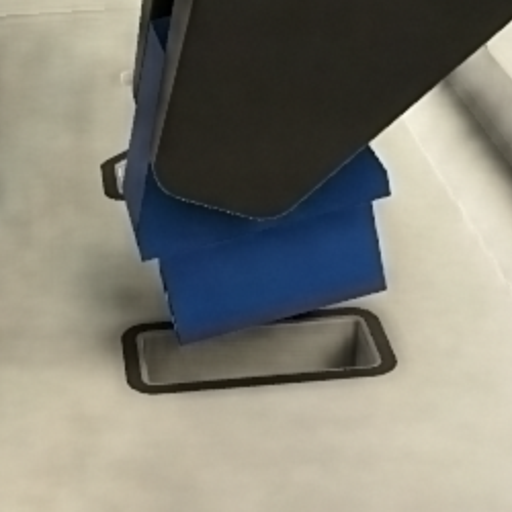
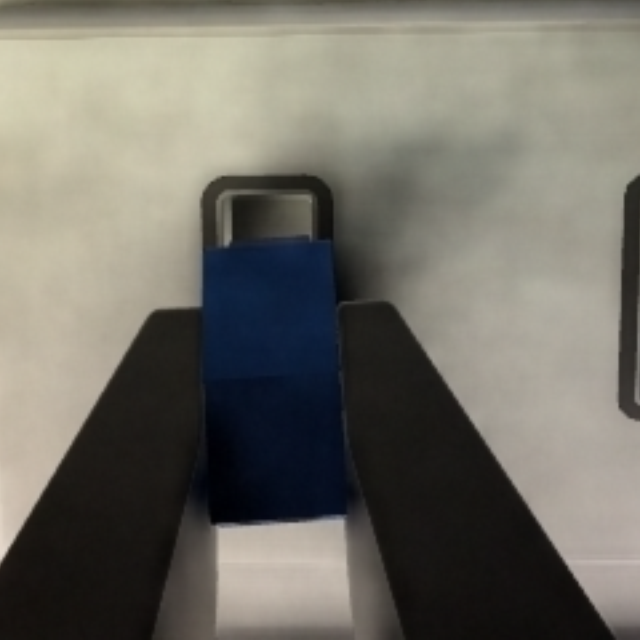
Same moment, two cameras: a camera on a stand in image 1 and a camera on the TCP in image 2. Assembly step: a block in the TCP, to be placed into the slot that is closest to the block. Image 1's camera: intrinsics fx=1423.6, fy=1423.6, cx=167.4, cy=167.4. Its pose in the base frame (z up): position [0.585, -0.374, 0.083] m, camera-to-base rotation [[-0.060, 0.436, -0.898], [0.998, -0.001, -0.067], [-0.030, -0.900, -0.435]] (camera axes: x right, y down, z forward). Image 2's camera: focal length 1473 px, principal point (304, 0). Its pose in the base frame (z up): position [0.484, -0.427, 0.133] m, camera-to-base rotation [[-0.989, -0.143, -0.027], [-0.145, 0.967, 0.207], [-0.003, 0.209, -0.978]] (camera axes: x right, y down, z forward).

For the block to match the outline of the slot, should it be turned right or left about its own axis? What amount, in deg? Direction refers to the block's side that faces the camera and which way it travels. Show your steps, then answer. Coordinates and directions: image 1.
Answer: Across its leading end, its midline runs from (174, 325) to (376, 271)
Matched to the slot, that would run from (173, 323) to (377, 274)
So it's rolled about 3° right
Final answer: 3 degrees left
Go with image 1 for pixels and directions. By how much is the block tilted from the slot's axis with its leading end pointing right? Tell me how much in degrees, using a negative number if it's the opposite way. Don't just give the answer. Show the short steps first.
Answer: Leading end at (275, 298)
10 mm back along its center line: (253, 197)
If it were straight, that would be at (276, 194)
The difference has a component of 22.2 px left
At about 12.07 px/mm, that's 22.2 / 12.07 = 1.8 mm
Its back end leans asin(1.8 / 10) = 10° that way, so its leading end points right
Final answer: +10
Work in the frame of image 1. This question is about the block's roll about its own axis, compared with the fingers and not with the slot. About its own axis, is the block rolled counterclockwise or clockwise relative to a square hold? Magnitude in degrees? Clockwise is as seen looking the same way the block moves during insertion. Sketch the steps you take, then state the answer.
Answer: Across its leading end, its midline runs from (174, 325) to (376, 271)
Square in the fingers, that would run from (173, 324) to (377, 272)
So it's rolled about 1° counterclockwise
Final answer: 1 degree counterclockwise
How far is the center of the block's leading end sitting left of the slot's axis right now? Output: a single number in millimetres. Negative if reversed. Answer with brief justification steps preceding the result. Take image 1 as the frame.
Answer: Leading end at (275, 298), slot at (256, 348)
Gap along the axis ≈ 4.5 mm
Pushed straight in, it lands at (275, 342)
Its miss has a component of 18.9 px right
Scale that way ≈ 11.51 px/mm
Offset = 18.9 / 11.51 = 1.6 mm
Final answer: -1.6
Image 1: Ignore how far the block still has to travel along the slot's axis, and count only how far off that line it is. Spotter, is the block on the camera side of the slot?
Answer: No
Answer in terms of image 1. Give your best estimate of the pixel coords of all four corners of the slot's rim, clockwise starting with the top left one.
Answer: (141, 334), (357, 317), (376, 363), (148, 382)
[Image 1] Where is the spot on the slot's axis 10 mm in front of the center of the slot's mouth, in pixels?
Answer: (256, 247)
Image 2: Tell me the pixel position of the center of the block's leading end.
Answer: (276, 345)
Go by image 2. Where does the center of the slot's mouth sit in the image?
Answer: (269, 303)
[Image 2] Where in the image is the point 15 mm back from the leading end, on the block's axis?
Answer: (275, 399)
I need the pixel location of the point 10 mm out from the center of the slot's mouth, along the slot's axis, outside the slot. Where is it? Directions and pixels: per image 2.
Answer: (265, 355)
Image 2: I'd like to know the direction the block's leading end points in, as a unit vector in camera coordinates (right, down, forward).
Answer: [-0.01, -0.03, 1.00]
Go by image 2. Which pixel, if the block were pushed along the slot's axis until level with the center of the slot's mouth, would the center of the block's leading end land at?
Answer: (278, 323)
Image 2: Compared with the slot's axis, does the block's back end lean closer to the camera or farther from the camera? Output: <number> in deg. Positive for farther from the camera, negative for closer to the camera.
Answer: -11
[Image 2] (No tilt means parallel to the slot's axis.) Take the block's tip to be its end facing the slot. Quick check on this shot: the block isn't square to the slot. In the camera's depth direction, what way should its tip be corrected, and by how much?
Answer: Toward the camera, 11°
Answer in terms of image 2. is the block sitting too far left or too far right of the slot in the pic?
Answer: too far right
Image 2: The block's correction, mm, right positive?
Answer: -0.9 mm
